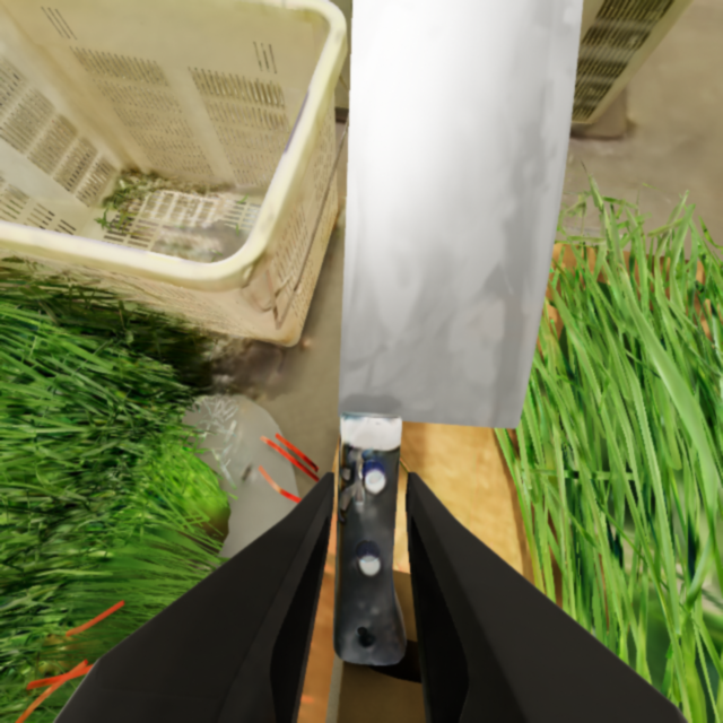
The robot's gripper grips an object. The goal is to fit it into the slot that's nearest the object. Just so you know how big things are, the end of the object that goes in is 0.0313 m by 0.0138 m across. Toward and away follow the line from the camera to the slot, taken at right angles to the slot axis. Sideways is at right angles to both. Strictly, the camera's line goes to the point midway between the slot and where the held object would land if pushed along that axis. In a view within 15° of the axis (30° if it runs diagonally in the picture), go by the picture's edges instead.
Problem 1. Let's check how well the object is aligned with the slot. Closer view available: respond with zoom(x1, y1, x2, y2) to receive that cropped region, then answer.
zoom(190, 393, 520, 723)
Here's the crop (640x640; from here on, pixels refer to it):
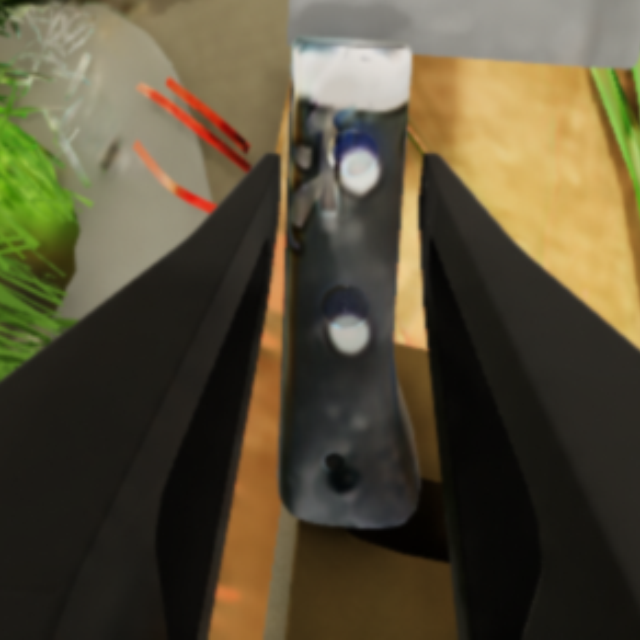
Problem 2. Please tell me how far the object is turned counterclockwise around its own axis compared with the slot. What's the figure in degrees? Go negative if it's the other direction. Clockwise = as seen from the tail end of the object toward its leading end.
+2
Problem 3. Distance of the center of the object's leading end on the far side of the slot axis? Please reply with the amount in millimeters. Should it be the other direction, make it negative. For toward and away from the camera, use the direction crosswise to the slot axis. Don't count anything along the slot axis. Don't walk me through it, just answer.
-7.8
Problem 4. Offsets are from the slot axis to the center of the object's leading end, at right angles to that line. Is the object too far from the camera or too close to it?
Too close to the camera, by 7.8 mm.
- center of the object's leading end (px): (336, 505)
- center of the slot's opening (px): (413, 513)
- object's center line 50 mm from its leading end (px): (369, 295)
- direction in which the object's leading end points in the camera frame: [-0.14, 0.98, 0.13]
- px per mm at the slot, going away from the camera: 5.0
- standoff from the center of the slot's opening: 1.4 mm
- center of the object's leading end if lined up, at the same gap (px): (415, 508)
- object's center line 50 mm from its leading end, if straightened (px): (385, 300)
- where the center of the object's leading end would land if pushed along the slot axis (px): (334, 510)
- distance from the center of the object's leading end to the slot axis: 17.7 mm
